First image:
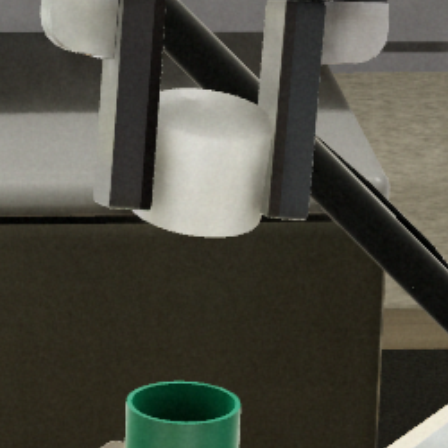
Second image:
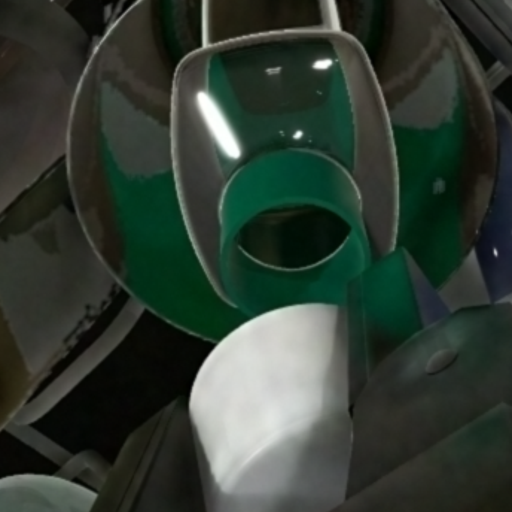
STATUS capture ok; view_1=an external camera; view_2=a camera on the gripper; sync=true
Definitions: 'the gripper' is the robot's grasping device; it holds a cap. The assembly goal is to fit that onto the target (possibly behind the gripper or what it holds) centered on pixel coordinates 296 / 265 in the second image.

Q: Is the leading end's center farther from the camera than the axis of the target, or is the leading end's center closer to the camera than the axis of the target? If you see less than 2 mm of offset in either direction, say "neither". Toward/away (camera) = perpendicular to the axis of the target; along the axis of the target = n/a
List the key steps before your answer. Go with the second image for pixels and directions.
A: The second image: leading end at (302, 399), target at (296, 265)
The first image: leading end at (193, 209), target at (183, 401)
Let g be the gap along the axis, d the offset away from the second image's camera, and s the offset to the right in the second image
s ≈ -0.4 mm
In the second image it looks 13.8 mm out along the axis: 0.48 g + 0.88 d = 13.8
In the first image it looks 33.4 mm out along the axis: 0.93 g - 0.34 d - 0.15 s = 33.4
Solving: g = 34.7 mm, d = -3.2 mm
Answer: Closer
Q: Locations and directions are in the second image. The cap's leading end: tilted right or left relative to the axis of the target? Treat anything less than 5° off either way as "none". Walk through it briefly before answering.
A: Leading end at (302, 399)
10 mm back along its center line: (322, 461)
If it were straight, that would be at (307, 461)
The difference has a component of 15.2 px right
At about 10.49 px/mm, that's 15.2 / 10.49 = 1.4 mm
Its tail end leans asin(1.4 / 10) = 8° that way, so its leading end points left
Answer: Left
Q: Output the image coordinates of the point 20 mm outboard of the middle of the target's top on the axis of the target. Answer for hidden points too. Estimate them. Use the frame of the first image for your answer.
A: (186, 295)
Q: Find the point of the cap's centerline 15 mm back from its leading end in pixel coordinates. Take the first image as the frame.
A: (206, 129)
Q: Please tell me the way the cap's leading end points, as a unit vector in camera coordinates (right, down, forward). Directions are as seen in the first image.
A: [-0.15, 0.89, 0.42]
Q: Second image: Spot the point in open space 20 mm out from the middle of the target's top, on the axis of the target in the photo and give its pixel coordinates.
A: (302, 347)
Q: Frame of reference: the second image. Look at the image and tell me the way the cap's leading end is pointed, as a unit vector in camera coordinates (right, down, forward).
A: [-0.23, -0.50, 0.84]
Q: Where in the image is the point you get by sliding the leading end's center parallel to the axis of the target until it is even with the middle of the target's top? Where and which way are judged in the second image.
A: (291, 245)
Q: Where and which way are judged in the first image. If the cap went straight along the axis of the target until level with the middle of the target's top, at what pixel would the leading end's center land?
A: (188, 395)
